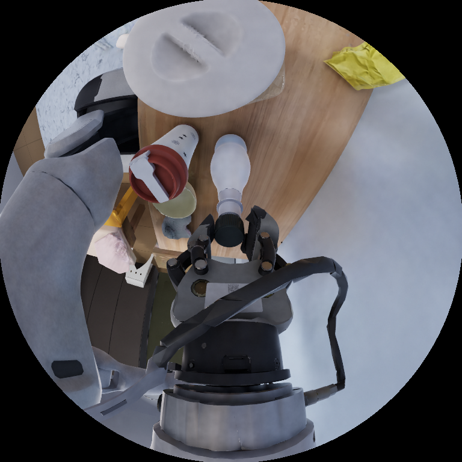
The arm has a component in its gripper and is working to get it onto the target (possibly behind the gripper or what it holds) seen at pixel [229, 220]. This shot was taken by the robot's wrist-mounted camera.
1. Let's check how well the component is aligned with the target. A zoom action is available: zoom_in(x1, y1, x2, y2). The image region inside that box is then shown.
zoom_in(160, 170, 260, 270)
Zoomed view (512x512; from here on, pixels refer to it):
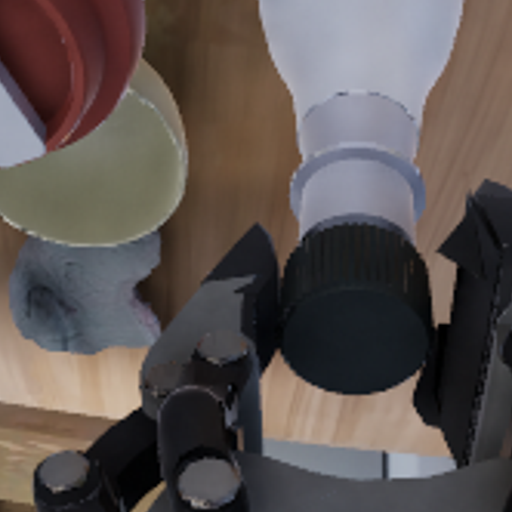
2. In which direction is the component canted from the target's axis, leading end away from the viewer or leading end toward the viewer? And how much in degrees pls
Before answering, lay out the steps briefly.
If it were straight, the component would be seen about 49° from end-on
It's seen about 39° from end-on
Its back end leans 49 - 39 = 10° toward the viewer, so its leading end points away from the viewer
Answer: Away, 10 degrees
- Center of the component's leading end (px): [355, 282]
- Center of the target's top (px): [356, 255]
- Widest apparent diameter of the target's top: 119 px
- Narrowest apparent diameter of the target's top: 80 px
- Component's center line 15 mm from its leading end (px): [355, 330]
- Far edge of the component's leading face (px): [355, 336]
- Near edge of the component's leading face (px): [356, 222]
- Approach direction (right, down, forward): [0.01, -0.78, 0.63]
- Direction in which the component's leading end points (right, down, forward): [0.00, -0.66, 0.75]
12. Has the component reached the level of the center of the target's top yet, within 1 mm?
No
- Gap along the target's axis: 8.0 mm
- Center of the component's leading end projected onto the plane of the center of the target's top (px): [356, 255]
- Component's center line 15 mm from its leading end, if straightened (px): [354, 338]
